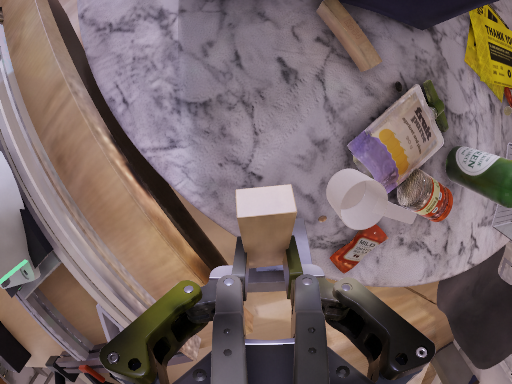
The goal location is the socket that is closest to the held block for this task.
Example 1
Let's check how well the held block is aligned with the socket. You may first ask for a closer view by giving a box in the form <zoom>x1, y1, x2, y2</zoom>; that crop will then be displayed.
<zoom>190, 120, 360, 290</zoom>
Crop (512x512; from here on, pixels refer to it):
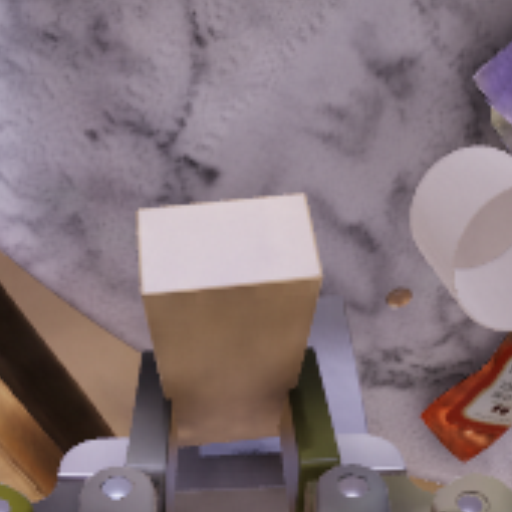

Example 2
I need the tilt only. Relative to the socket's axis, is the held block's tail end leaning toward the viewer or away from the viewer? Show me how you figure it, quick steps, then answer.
If it were straight, the held block would be seen about 31° from end-on
It's seen about 19° from end-on
Its tail end leans 31 - 19 = 12° toward the viewer, so its leading end points away from the viewer
Final answer: Toward

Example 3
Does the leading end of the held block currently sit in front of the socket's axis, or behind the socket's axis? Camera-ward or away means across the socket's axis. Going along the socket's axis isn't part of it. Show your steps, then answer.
Leading end at (227, 413), socket at (249, 426)
Gap along the axis ≈ 9.9 mm
Pushed straight in, it lands at (227, 433)
Its miss has a component of 6.6 px toward the viewer
Scale that way ≈ 3.48 px/mm
Offset = 6.6 / 3.48 = 1.9 mm
Final answer: In front

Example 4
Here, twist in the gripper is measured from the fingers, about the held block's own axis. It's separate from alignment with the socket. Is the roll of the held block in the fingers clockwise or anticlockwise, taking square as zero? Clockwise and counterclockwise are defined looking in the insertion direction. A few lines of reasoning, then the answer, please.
Across its leading end, its midline runs from (173, 418) to (280, 407)
Square in the fingers, that would run from (173, 413) to (280, 411)
So it's rolled about 5° anticlockwise
Final answer: Anticlockwise
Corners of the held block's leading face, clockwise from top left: (171, 389), (276, 378), (284, 436), (176, 447)
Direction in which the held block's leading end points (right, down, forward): [0.04, 0.57, 0.82]
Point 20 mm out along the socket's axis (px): (250, 383)
